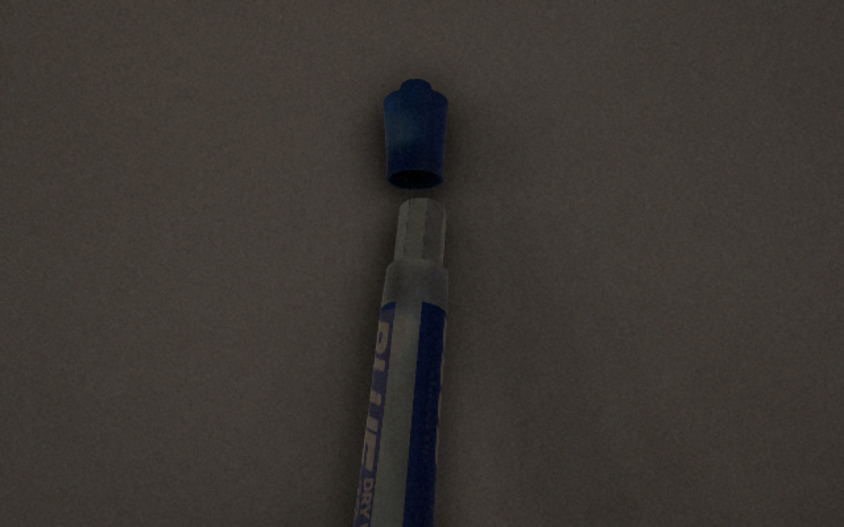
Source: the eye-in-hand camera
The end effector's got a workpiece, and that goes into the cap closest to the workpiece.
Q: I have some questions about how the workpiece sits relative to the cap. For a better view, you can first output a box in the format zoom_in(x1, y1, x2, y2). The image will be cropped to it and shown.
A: zoom_in(290, 150, 520, 380)
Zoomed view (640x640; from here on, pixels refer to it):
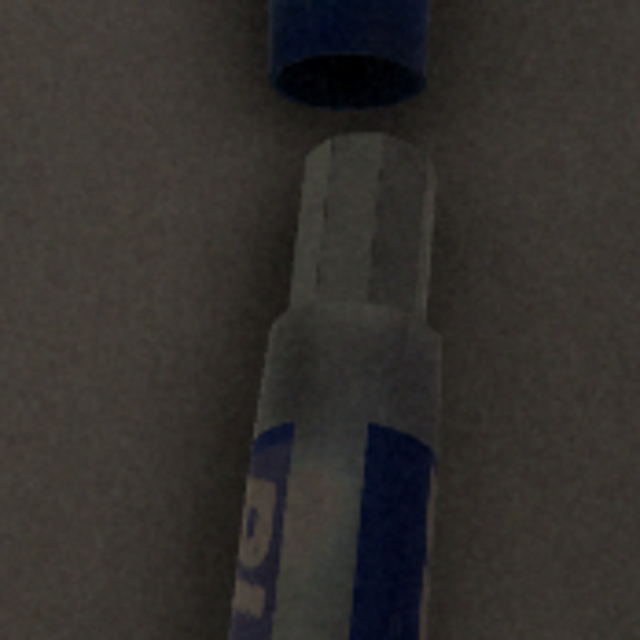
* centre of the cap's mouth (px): [347, 82]
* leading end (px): [371, 167]
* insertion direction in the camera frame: [0.01, -0.97, 0.26]
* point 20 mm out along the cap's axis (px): [345, 274]
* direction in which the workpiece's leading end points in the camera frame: [0.08, -0.89, 0.45]
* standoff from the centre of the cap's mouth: 10 mm
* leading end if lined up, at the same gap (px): [346, 175]
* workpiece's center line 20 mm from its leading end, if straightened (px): [370, 366]
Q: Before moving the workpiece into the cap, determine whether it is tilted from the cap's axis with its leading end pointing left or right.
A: right
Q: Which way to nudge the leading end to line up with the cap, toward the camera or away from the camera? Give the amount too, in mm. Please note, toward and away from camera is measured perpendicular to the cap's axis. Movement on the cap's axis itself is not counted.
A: away, 2 mm
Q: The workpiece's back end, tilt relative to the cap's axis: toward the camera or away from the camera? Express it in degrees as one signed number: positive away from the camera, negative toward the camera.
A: -12
